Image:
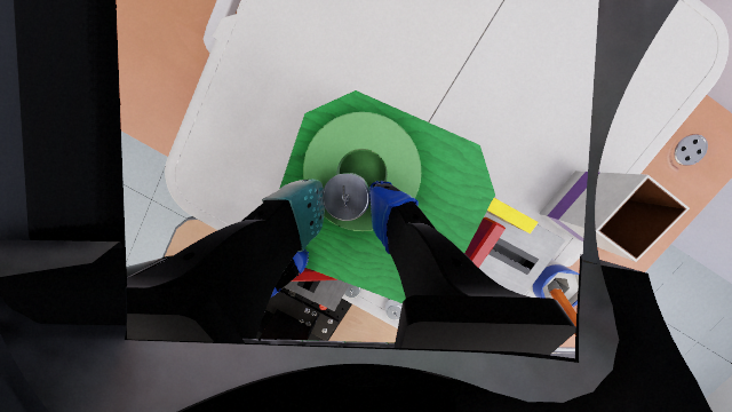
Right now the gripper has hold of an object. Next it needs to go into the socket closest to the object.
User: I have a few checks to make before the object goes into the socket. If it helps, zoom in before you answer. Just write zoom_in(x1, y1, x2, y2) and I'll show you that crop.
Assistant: zoom_in(240, 110, 400, 270)
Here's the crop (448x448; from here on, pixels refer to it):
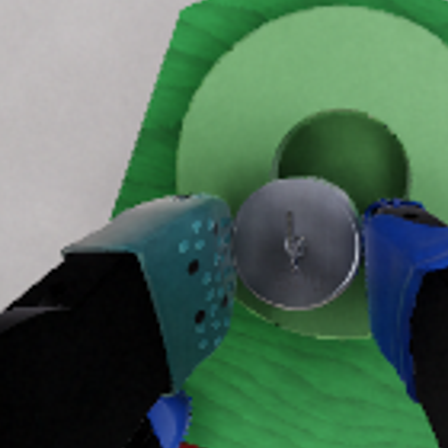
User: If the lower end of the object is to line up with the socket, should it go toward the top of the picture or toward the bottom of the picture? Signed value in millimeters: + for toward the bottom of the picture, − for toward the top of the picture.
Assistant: -11.0
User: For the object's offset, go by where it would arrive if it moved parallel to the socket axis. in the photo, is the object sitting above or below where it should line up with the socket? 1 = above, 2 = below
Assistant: 2
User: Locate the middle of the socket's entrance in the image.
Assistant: (340, 181)
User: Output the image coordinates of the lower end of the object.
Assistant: (303, 236)
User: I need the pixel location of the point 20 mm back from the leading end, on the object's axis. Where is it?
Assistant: (292, 250)
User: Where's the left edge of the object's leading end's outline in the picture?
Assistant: (243, 236)
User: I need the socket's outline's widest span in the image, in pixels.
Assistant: 143 px
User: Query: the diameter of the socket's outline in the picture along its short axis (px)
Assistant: 141 px
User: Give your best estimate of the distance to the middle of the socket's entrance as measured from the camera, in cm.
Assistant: 13.3 cm
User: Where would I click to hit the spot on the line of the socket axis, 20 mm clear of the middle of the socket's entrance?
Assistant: (336, 188)
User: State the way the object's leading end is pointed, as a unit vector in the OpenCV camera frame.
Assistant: [0.03, -0.17, 0.98]
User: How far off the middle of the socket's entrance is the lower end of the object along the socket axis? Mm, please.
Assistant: Hard to tell when looking along the axis: about 0 to 6 mm. A side view would help.
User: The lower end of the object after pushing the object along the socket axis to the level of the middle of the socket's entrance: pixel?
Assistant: (304, 234)
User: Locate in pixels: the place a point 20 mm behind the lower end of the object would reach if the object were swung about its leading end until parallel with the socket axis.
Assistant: (293, 253)
